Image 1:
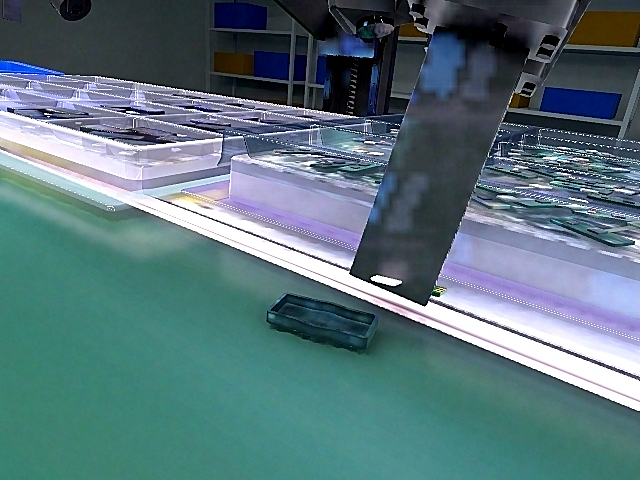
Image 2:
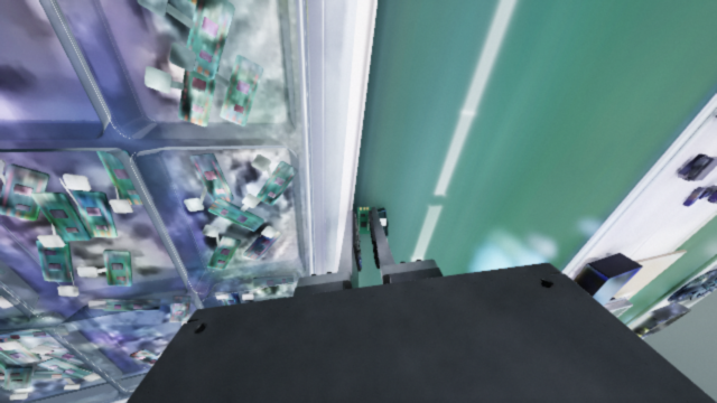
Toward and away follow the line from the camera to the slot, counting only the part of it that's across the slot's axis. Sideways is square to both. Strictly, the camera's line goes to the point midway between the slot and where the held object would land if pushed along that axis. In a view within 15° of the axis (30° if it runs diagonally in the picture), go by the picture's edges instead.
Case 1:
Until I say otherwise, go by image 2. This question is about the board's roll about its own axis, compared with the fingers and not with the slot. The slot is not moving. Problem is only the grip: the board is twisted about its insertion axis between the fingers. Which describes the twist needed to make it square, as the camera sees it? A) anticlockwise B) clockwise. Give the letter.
A
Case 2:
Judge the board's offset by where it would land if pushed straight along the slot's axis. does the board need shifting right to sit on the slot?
yes
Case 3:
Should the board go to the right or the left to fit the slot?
It should go to the right.
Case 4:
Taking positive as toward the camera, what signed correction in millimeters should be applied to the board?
-23 mm
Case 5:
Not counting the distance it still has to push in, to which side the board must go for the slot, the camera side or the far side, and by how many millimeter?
To the far side, 23 mm.
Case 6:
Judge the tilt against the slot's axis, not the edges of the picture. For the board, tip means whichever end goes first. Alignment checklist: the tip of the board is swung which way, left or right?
right
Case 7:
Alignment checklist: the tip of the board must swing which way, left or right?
left
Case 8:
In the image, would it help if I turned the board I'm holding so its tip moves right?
No
